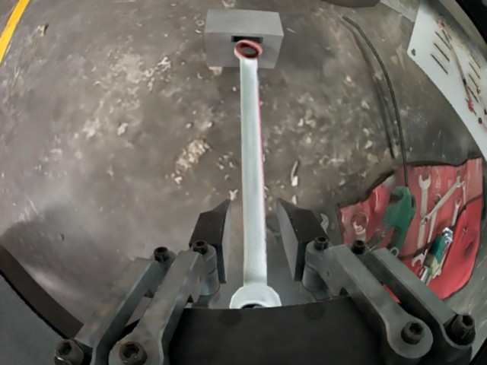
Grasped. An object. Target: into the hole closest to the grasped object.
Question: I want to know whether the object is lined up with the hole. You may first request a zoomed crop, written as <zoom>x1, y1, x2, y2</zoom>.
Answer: <zoom>180, 0, 280, 100</zoom>
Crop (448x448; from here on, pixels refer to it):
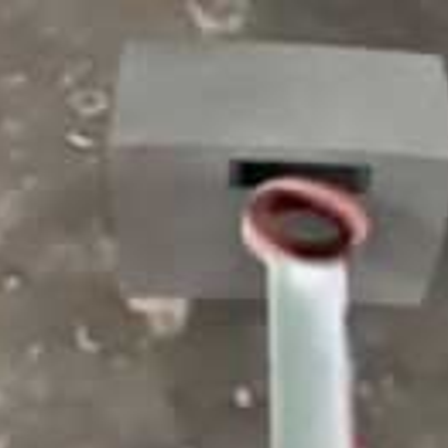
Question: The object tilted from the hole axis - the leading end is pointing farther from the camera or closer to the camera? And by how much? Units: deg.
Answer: 0 degrees
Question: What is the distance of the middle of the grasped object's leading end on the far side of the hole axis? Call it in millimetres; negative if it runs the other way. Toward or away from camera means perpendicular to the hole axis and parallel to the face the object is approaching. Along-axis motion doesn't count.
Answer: 0.3
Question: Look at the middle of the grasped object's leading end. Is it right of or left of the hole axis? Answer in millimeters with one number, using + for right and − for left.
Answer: 0.3
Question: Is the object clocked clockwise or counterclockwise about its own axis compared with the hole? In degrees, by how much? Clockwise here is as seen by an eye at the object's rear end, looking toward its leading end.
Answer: Clockwise, 5 degrees
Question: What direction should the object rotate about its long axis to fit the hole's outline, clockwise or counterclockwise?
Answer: Counterclockwise
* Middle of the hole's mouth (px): (300, 176)
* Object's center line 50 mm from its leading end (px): (312, 371)
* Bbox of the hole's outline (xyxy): [239, 161, 362, 191]
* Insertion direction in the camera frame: [-0.02, -0.97, 0.25]
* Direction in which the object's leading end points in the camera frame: [-0.02, -0.97, 0.25]
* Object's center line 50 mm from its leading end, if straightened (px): (312, 370)
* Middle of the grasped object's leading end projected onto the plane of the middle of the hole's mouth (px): (302, 177)
